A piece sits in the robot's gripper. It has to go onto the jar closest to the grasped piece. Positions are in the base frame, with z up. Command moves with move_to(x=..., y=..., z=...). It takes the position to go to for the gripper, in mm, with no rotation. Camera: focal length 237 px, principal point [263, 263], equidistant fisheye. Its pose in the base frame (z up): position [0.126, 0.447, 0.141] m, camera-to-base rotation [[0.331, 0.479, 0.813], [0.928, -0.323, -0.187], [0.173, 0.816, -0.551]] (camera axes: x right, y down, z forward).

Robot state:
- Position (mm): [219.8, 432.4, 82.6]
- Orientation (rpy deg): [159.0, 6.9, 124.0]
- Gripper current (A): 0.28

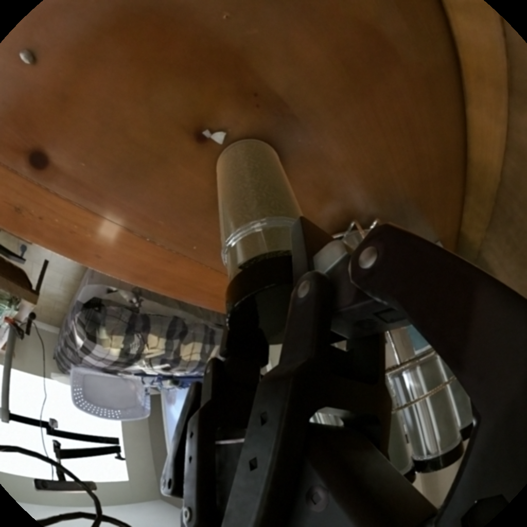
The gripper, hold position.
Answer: move_to(x=219.8, y=432.4, z=82.6)
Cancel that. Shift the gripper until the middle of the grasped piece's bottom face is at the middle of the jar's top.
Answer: move_to(x=219.9, y=432.0, z=73.5)
